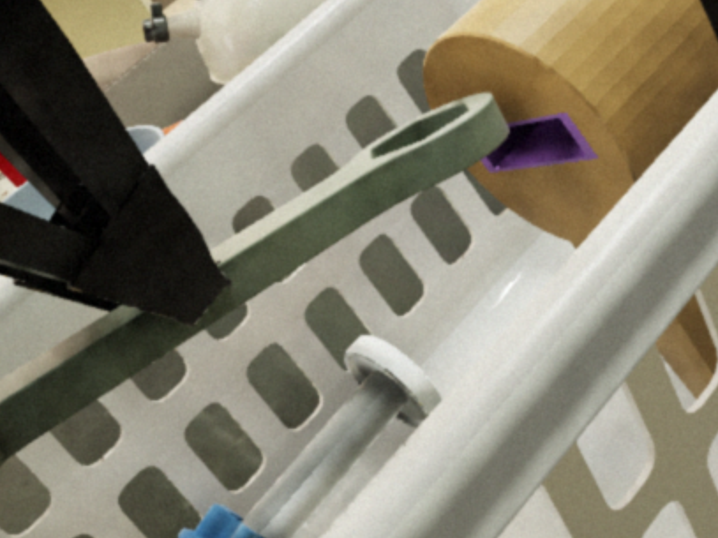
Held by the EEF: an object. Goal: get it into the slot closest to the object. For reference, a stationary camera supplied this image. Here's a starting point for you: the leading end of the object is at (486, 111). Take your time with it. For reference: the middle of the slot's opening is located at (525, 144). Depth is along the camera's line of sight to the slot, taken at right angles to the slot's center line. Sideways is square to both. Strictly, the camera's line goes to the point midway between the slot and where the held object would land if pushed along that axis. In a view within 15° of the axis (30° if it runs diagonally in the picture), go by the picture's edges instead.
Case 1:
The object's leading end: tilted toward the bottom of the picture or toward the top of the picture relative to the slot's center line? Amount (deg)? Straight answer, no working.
Down, 10 degrees
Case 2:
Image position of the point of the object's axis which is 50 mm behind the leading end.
(318, 217)
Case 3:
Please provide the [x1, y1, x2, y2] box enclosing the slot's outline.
[469, 117, 586, 168]
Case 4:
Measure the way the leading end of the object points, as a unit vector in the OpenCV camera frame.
[0.75, -0.47, 0.48]
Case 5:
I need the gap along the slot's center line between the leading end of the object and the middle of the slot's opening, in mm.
2.8 mm
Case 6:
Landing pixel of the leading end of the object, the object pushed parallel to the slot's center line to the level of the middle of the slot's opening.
(494, 103)
